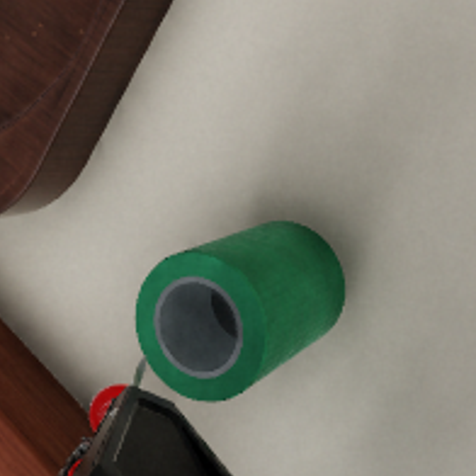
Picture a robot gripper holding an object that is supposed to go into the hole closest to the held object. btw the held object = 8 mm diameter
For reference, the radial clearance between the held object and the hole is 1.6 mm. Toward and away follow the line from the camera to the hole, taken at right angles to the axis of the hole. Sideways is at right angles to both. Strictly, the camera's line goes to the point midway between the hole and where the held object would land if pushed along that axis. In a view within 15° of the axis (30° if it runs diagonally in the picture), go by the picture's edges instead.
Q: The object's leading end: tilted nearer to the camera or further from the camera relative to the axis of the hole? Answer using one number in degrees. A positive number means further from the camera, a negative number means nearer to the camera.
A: 8
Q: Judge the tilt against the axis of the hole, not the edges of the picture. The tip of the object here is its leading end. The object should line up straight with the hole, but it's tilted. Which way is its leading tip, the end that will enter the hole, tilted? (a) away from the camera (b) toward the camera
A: a
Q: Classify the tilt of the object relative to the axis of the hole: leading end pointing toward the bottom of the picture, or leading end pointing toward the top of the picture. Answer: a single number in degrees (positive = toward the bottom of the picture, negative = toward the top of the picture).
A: -24
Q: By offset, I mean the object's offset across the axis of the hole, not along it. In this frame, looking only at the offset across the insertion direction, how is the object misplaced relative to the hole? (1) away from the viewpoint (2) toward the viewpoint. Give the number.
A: 1
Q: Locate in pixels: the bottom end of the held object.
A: (145, 354)
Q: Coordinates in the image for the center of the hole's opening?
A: (197, 327)
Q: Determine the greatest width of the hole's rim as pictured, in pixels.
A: 92 px
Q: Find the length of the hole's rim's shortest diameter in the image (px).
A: 75 px
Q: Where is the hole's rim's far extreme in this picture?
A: (164, 343)
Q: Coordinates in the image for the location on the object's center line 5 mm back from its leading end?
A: (137, 378)
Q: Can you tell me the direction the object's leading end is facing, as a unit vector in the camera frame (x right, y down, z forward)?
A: [0.19, -0.29, 0.94]
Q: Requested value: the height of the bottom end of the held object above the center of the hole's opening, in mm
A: 4.0 mm
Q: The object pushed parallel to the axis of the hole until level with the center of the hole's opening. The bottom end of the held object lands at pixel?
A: (162, 345)
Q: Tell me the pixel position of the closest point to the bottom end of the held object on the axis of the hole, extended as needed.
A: (181, 335)
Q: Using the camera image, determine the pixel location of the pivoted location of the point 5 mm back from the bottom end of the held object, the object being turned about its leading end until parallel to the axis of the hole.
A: (123, 365)
